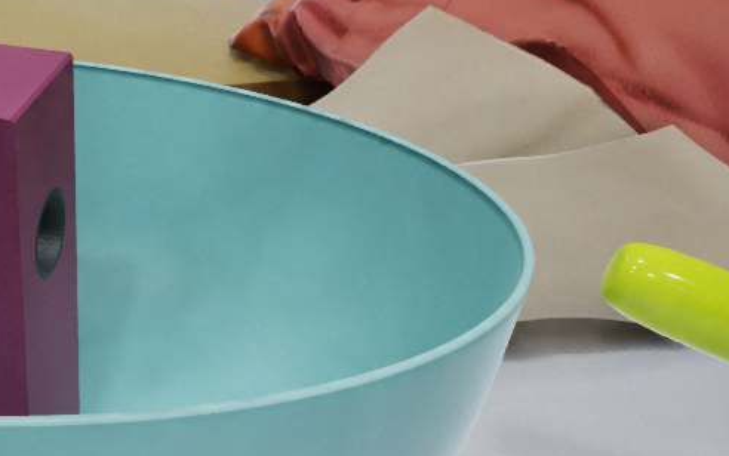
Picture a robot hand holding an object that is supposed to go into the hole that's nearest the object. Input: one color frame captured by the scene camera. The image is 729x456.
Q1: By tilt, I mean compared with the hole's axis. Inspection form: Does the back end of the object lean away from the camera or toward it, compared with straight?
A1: The back end leans 2° away from the camera.
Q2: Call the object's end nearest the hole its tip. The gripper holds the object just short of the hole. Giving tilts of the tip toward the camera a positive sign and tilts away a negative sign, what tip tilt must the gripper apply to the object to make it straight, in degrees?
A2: -2°
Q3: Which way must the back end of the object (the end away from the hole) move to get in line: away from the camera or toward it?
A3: Toward it
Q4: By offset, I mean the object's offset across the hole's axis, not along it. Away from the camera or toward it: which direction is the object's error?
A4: Toward the camera.
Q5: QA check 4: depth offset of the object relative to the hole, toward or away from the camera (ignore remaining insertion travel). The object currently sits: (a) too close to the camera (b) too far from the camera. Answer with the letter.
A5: a
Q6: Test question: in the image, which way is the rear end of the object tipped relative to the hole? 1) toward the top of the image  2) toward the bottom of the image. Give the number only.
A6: 2
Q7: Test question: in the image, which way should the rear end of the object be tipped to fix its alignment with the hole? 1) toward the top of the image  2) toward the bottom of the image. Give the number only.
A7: 1
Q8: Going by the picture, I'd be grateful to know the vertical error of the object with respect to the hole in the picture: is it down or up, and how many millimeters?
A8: Up, 7 mm
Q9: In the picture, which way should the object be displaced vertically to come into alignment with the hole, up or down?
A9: Down
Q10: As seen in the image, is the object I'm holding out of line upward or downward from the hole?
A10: upward
